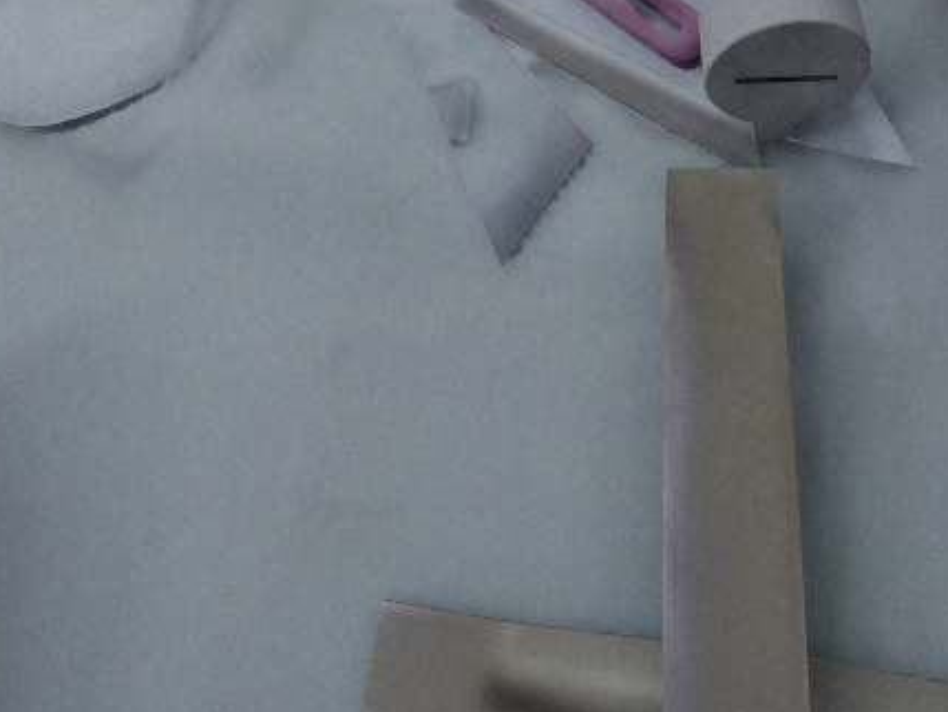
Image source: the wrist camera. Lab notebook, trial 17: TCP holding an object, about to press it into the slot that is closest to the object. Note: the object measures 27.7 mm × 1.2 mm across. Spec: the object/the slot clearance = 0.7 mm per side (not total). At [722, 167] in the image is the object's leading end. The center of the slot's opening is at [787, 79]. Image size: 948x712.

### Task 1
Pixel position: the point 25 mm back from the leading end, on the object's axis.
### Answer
[725, 267]
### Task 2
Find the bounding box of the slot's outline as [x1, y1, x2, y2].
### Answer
[734, 74, 840, 84]
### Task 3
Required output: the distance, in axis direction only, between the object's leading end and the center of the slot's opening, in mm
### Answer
26.5
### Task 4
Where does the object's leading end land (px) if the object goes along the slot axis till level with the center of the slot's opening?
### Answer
[713, 80]
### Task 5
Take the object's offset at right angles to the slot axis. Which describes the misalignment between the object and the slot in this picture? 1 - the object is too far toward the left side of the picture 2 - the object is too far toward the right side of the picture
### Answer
1
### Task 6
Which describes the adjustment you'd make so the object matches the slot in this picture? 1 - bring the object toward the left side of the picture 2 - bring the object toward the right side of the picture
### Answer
2
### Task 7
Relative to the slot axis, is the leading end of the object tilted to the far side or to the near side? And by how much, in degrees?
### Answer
4 degrees to the near side
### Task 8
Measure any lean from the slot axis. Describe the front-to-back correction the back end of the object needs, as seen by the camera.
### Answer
Leaning toward the camera
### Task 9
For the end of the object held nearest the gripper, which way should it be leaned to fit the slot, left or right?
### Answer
right
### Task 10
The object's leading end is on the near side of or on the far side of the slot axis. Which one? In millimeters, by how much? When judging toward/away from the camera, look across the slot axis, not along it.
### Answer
4.5 mm to the near side
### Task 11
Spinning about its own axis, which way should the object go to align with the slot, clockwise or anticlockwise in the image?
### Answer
It should go clockwise.
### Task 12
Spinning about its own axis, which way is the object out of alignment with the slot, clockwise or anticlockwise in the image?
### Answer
It's out anticlockwise.
